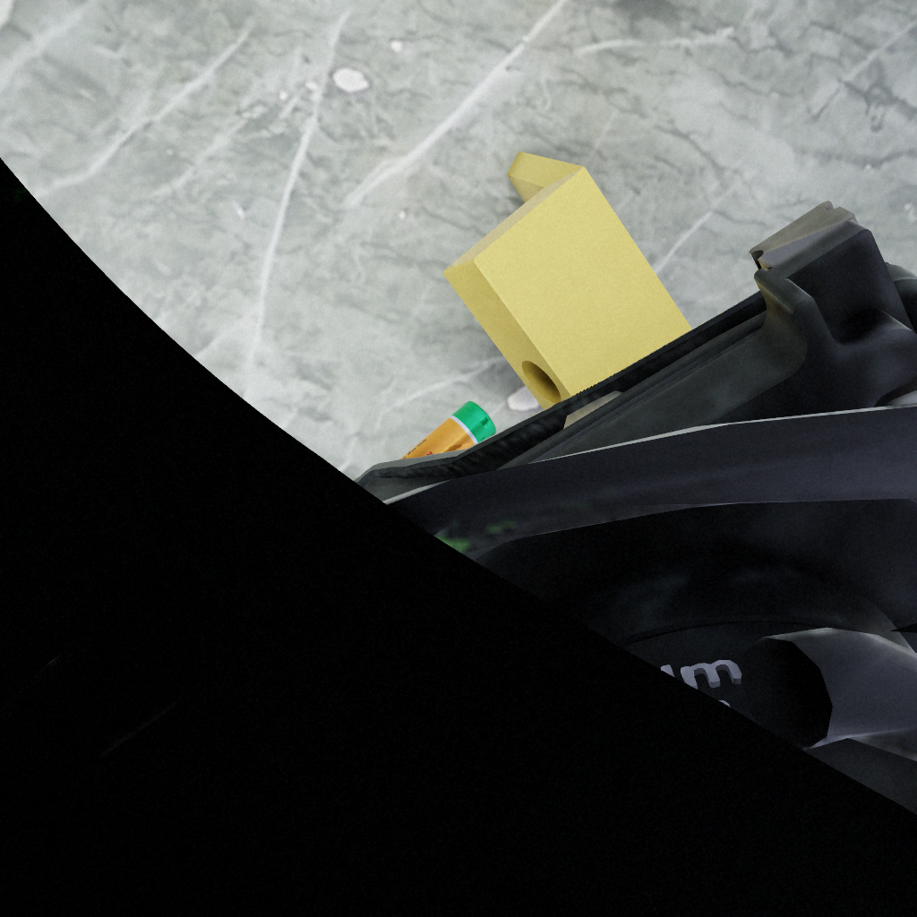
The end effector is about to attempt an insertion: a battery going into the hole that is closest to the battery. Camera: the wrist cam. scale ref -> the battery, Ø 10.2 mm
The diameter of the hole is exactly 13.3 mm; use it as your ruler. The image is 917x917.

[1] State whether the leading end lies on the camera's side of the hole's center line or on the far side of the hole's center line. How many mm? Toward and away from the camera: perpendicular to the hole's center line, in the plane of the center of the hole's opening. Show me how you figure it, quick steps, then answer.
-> Leading end at (486, 413), hole at (541, 382)
Gap along the axis ≈ 16.3 mm
Pushed straight in, it lands at (535, 369)
Its miss has a component of 4.4 px towards the camera
Scale that way ≈ 1.41 px/mm
Offset = 4.4 / 1.41 = 3.1 mm
Answer: 3.1 mm to the camera's side
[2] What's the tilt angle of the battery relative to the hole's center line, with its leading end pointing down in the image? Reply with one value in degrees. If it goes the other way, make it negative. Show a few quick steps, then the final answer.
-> Leading end at (486, 413)
10 mm back along its center line: (454, 440)
If it were straight, that would be at (455, 441)
The difference has a component of 0.6 px up in the image
At about 4.32 px/mm, that's 0.6 / 4.32 = 0.1 mm
Its rear end leans asin(0.1 / 10) = 1° that way, so its leading end points down in the image
Answer: 1
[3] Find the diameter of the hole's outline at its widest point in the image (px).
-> 55
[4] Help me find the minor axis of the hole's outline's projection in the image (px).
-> 18
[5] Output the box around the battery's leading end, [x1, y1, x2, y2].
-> [471, 396, 501, 430]
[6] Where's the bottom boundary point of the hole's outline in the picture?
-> (559, 402)
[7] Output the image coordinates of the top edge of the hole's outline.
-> (522, 361)
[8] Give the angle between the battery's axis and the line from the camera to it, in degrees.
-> 75
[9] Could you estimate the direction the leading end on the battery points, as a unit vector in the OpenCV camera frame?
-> [0.74, -0.64, 0.20]
